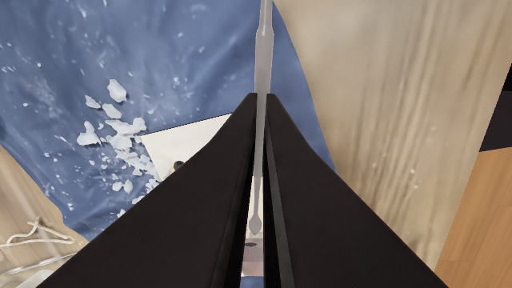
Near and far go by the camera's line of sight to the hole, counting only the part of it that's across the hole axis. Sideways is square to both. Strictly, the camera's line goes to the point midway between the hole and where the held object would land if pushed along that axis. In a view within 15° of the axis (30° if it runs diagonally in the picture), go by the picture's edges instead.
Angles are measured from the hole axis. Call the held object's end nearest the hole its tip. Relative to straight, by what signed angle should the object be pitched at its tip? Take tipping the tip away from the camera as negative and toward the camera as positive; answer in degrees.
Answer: -4°

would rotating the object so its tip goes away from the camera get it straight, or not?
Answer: yes

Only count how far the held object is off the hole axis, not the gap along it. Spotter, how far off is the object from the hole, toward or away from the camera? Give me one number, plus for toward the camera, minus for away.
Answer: -2.3 mm

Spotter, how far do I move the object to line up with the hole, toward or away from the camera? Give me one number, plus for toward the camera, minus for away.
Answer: +2.3 mm

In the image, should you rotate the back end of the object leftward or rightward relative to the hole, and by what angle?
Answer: Leftward, 13°

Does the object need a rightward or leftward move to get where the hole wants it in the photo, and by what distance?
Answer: Leftward, 4.3 mm

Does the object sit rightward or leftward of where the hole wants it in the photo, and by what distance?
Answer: Rightward, 4.3 mm
